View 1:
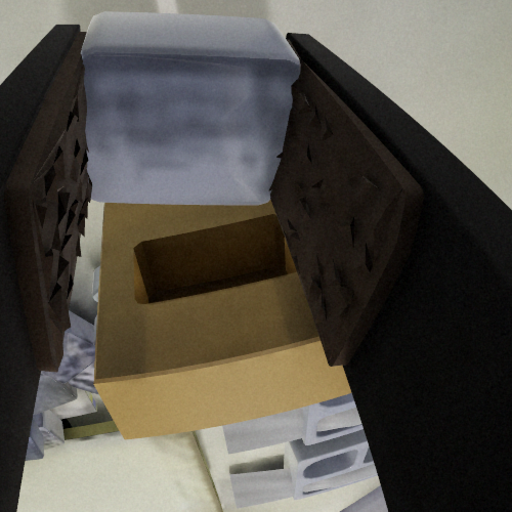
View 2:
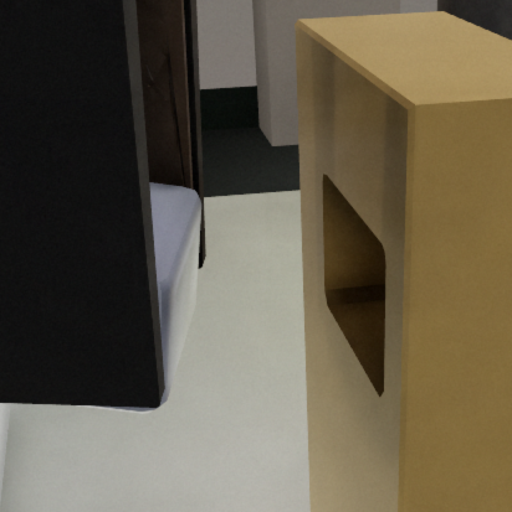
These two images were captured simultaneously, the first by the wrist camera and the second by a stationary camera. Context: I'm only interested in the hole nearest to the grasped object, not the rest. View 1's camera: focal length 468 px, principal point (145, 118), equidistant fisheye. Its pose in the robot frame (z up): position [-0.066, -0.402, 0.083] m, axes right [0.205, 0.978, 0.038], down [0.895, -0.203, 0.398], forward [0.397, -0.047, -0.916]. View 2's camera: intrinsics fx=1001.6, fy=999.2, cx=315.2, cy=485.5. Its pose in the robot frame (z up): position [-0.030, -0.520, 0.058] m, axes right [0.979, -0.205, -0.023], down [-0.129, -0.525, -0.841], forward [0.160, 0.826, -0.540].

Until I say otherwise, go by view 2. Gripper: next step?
Swing the grasped object's rear end 13 deg down in the image and 9 deg toward the camera, pivoting on its leading end. Twist it 3 deg counterclockwise, as seen from its rear end. Move the grasped object 4.5 mm away from the camera. Then push it straight in.
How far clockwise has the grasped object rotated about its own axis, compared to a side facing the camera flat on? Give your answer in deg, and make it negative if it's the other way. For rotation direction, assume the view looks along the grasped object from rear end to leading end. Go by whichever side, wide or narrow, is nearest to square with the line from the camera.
25
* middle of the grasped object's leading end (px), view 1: (177, 175)
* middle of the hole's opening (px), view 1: (214, 256)
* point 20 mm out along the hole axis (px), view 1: (200, 176)
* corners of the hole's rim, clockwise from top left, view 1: (133, 243), (280, 212), (308, 269), (134, 305)
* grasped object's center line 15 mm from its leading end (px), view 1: (183, 102)
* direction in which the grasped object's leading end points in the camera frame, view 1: [-0.03, 0.85, 0.53]
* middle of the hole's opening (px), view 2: (350, 279)
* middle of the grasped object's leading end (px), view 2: (185, 296)
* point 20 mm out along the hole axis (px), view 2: (199, 294)
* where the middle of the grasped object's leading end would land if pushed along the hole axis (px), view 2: (358, 279)
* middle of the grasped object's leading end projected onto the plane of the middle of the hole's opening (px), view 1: (195, 265)
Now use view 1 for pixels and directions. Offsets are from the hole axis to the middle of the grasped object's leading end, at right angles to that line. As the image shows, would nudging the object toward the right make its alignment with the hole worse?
No
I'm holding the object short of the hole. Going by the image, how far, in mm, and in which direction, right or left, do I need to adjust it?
4.2 mm, right
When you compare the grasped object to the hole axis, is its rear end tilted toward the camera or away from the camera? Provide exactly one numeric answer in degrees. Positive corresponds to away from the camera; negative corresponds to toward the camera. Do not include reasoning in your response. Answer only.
-8
